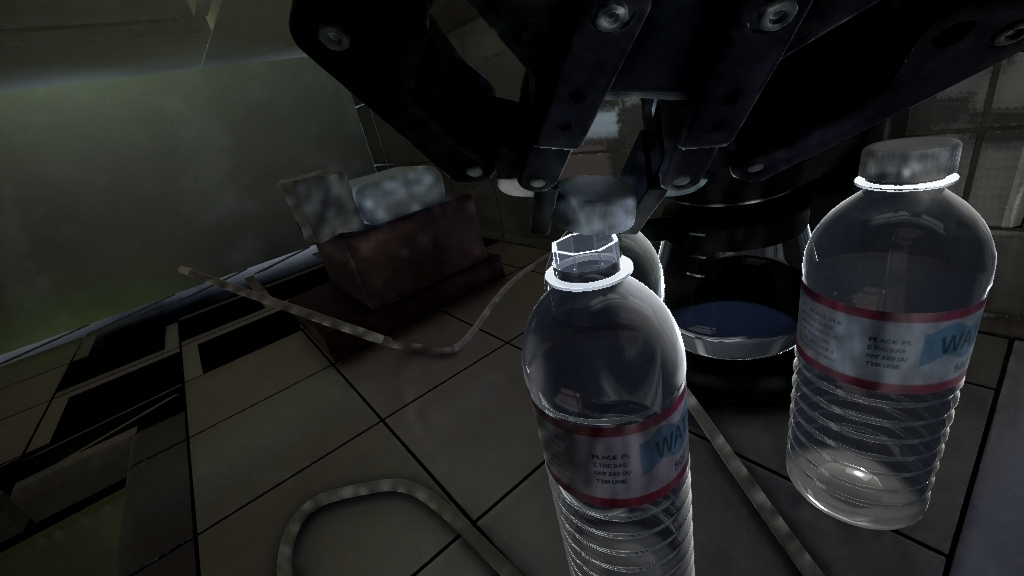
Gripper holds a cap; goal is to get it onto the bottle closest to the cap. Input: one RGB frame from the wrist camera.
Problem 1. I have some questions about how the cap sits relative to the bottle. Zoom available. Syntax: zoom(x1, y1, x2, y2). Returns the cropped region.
zoom(510, 150, 660, 300)
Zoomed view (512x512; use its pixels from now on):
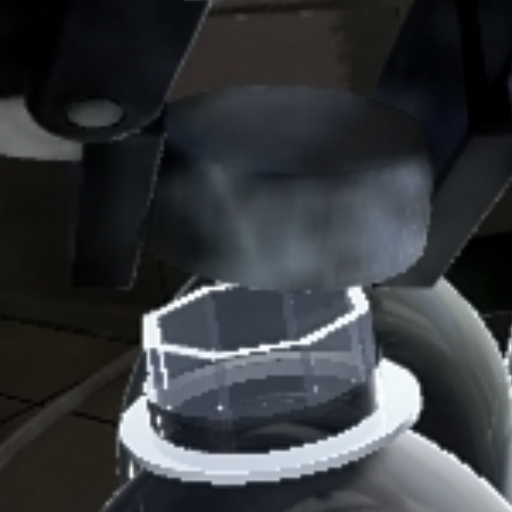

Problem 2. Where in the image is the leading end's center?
[276, 232]

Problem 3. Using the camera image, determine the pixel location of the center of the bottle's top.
[252, 312]

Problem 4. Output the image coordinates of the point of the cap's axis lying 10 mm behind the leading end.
[287, 139]

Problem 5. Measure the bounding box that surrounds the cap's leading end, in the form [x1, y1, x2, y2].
[134, 179, 424, 294]

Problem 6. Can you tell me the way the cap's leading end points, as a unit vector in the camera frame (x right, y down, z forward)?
[0.00, 0.84, 0.54]

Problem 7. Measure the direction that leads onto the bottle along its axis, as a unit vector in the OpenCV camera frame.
[0.20, 0.89, 0.40]

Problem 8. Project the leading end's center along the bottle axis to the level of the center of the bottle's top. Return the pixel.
[285, 296]

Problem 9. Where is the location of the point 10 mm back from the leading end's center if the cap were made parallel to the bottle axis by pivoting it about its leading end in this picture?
[264, 137]

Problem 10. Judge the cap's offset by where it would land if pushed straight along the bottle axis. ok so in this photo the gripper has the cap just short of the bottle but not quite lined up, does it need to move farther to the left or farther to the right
farther to the left

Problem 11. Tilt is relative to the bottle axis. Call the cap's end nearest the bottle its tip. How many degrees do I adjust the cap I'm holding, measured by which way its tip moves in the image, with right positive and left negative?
13°

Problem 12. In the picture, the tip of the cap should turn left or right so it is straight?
right

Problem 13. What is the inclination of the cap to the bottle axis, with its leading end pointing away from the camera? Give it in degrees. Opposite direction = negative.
7

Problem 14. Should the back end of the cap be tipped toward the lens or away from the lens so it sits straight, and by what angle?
Away from the lens, 7°

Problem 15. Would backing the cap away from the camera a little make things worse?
Yes

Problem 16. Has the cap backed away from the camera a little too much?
Yes
